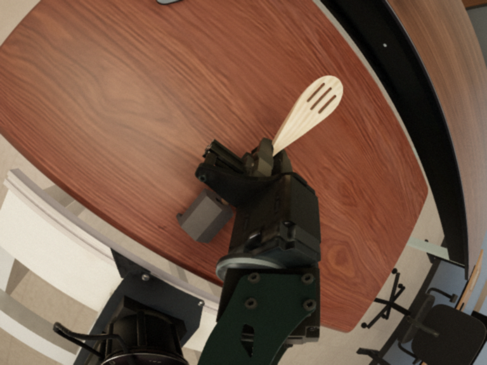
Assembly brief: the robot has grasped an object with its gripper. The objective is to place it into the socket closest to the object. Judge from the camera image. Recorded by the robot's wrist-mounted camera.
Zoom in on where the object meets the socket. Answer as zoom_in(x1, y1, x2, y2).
zoom_in(170, 160, 270, 260)
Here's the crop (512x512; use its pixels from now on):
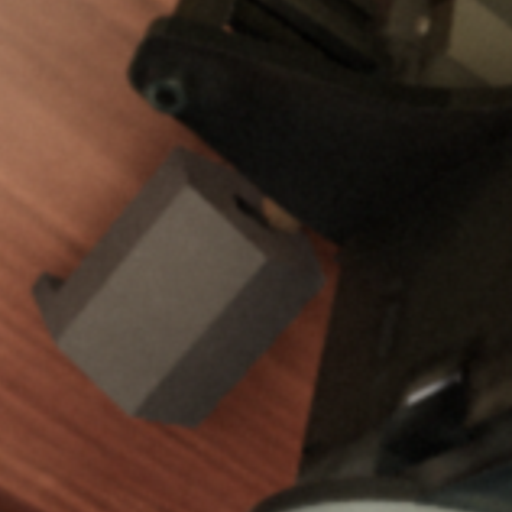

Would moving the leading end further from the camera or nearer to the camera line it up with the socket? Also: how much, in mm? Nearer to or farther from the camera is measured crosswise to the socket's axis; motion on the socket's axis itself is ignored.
Can't tell exactly from this view: somewhere between 6 mm nearer and 4 mm further. I'd look again from closer, or from another side.

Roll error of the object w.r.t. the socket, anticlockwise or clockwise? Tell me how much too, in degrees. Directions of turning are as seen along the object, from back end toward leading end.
Can't tell exactly from this view: somewhere between 13 degrees clockwise and 31 degrees anticlockwise. A closer look or another angle would help.

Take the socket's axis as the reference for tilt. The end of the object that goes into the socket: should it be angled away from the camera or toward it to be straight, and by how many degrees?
Toward the camera, 16°

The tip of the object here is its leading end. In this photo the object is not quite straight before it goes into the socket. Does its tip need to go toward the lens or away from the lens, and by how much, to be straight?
Toward the lens, 16°

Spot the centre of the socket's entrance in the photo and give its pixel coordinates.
[251, 212]

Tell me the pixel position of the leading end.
[277, 218]

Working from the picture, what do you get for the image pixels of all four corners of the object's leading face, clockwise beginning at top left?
[262, 200], [289, 215], [292, 236], [263, 222]

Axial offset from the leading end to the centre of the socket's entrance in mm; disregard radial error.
1 mm

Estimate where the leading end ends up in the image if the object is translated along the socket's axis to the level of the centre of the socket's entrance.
[273, 222]
